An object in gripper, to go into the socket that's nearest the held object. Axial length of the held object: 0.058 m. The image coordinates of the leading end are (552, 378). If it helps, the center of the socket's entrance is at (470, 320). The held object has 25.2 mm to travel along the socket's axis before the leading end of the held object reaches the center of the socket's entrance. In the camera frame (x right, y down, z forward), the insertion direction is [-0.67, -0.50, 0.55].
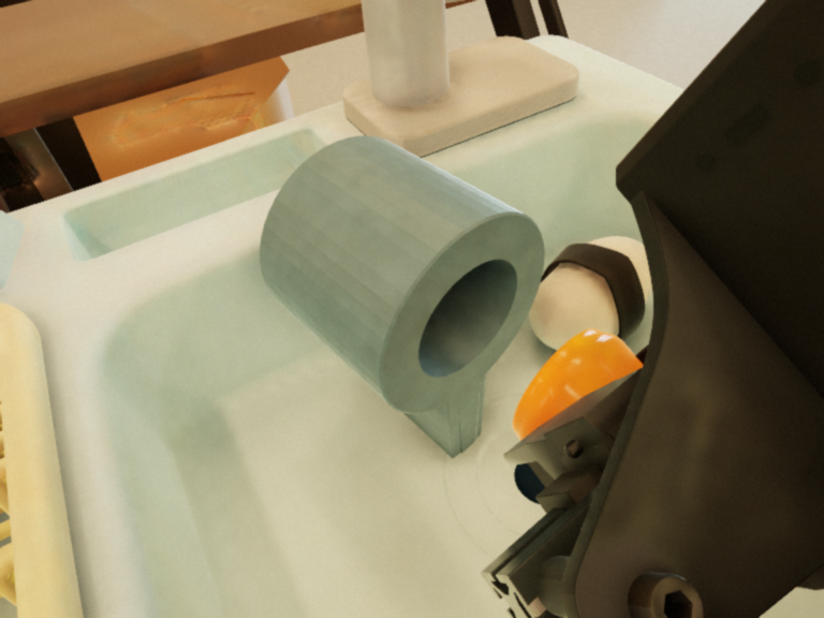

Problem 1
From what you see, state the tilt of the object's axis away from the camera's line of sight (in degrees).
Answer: 74.3°
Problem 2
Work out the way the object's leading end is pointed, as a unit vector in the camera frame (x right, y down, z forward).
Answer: [-0.67, -0.55, 0.51]
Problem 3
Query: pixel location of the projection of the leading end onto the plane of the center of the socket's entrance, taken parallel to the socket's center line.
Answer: (472, 321)
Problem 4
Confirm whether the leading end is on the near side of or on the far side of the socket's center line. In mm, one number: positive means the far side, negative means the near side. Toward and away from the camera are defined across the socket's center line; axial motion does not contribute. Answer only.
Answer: +2
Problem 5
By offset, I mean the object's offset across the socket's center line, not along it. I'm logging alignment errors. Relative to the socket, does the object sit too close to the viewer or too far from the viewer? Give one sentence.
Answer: It sits too far from the viewer.
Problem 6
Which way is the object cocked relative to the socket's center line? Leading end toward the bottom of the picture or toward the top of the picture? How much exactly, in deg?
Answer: Up, 1.9°
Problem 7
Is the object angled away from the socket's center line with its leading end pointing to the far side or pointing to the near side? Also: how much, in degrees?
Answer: Near side, 2.8°
